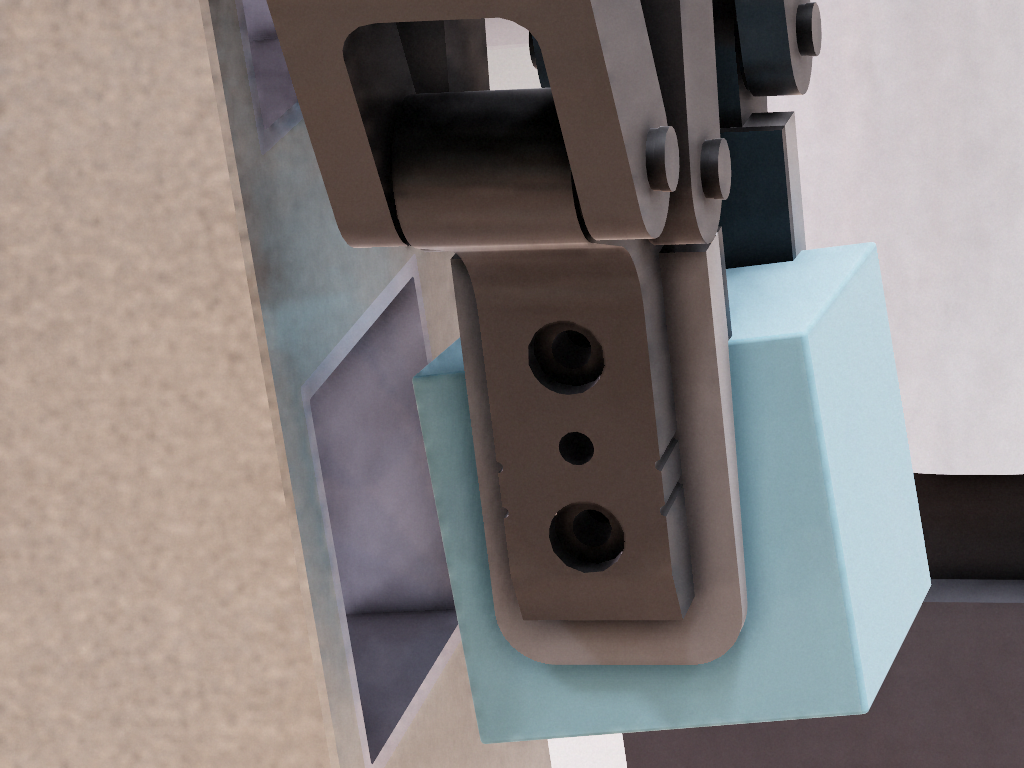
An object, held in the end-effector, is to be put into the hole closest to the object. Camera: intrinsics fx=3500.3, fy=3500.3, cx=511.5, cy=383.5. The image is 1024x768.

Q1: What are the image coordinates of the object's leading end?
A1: [499, 505]
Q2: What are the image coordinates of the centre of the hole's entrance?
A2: [393, 511]
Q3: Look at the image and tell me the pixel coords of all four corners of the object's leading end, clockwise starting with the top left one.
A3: [409, 377], [517, 283], [578, 619], [479, 746]
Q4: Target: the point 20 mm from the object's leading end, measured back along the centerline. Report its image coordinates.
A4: [707, 484]
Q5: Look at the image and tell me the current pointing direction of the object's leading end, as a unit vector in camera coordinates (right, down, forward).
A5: [-0.95, 0.11, 0.30]
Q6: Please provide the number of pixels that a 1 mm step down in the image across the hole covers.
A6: 10.7
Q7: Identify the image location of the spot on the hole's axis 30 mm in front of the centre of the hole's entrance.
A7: [708, 494]
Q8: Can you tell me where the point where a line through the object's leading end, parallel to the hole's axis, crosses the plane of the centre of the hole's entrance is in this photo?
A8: [394, 511]
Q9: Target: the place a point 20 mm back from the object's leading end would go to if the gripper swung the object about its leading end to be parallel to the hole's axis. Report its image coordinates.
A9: [710, 494]
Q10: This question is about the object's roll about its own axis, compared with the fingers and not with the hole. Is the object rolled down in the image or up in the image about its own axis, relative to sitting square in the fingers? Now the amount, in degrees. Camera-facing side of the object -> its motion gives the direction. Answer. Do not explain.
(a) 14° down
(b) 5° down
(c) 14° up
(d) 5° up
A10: d
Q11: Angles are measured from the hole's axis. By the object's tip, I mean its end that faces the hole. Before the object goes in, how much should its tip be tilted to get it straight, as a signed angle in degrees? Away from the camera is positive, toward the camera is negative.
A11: -3°
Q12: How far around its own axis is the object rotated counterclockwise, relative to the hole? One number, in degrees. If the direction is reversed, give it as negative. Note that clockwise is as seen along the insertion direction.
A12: -4
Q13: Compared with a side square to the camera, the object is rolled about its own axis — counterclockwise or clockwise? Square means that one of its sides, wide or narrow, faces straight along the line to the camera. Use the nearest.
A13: counterclockwise
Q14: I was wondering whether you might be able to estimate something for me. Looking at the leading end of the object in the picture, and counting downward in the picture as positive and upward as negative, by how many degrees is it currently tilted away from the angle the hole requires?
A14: +3°
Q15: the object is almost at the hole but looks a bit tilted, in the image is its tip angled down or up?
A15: its tip is angled down.
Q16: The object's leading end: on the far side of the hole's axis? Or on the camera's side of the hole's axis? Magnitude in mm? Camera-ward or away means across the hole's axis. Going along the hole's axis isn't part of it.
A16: 0.2 mm to the far side
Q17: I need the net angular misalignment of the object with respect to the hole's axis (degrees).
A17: 4
